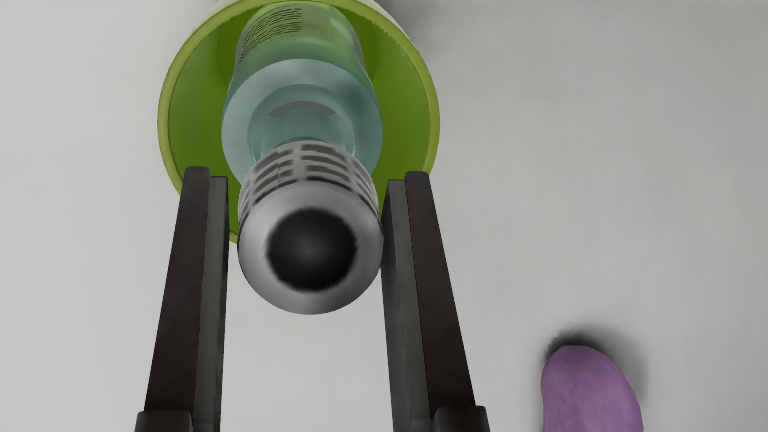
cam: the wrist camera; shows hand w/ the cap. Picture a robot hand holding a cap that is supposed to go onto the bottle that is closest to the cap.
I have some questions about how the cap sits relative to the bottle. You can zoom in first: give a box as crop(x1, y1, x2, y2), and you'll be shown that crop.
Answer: crop(150, 100, 430, 380)
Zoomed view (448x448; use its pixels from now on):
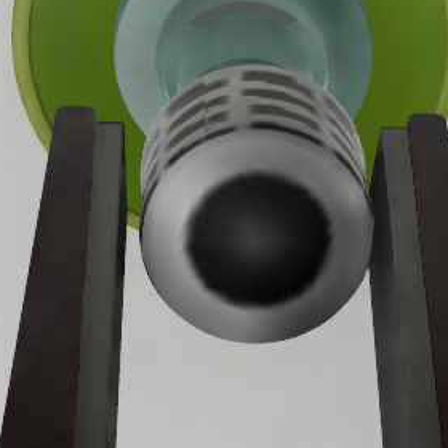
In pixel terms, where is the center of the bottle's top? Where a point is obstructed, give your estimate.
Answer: [247, 128]
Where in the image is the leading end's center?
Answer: [253, 172]
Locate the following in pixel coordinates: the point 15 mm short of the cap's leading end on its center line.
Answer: [256, 214]
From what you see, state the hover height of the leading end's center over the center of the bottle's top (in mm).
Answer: 21
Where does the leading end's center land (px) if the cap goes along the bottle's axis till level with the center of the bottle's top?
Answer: [249, 114]
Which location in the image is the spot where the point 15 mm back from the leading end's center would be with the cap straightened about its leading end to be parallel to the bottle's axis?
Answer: [257, 223]
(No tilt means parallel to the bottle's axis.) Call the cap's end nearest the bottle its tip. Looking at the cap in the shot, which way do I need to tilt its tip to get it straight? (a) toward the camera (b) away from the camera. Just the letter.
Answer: a
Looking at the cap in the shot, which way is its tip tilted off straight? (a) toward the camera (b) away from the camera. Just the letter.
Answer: b
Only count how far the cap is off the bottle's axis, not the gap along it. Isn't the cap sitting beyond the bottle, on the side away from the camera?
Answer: No
